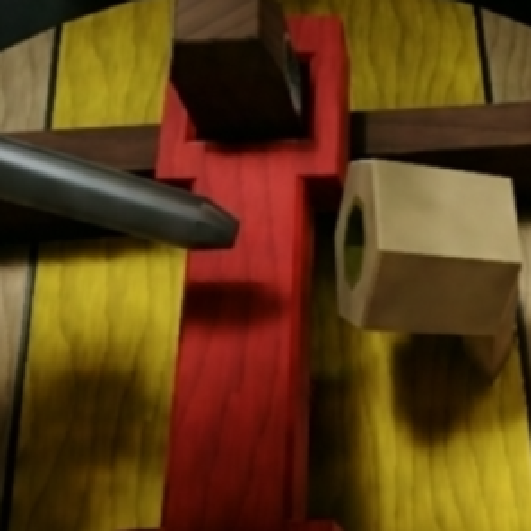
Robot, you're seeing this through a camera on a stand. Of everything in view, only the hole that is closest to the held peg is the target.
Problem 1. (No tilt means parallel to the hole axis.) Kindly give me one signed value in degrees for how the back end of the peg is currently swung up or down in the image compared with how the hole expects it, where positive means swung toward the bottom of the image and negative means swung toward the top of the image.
-11°

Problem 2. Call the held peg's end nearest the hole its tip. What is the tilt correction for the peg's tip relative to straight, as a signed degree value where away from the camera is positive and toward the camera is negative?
+7°

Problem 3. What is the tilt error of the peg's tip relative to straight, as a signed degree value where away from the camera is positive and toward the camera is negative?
-7°

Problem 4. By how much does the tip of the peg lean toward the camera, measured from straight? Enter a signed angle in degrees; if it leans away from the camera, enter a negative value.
7°

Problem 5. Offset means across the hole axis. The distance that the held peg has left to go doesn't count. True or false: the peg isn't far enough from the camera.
True
